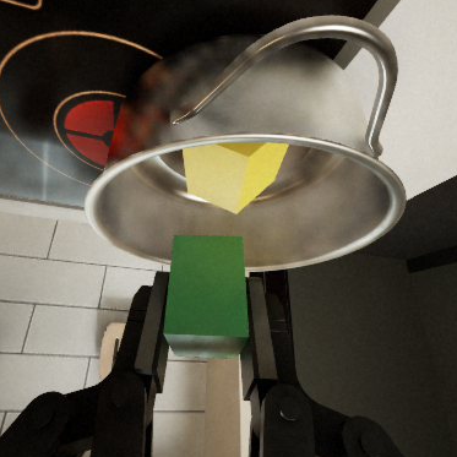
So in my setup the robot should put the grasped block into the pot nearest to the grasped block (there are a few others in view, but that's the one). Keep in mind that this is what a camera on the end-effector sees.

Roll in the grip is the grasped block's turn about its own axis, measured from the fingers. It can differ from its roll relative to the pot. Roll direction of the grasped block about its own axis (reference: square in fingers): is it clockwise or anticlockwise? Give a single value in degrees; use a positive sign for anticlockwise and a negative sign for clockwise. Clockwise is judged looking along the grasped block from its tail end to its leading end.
2

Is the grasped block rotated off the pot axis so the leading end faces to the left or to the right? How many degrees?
1° left

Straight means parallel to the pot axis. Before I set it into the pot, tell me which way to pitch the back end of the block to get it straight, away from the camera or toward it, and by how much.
Away from the camera by 11°

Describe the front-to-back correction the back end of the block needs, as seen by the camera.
Leaning away from the camera

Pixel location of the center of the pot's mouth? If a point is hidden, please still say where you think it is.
[232, 236]

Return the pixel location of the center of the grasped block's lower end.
[207, 259]

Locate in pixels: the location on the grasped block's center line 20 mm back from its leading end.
[206, 303]

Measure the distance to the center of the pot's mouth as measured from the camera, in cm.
11.9 cm

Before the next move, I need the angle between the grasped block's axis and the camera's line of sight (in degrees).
61

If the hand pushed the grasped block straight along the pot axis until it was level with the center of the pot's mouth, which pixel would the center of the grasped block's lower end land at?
[208, 239]
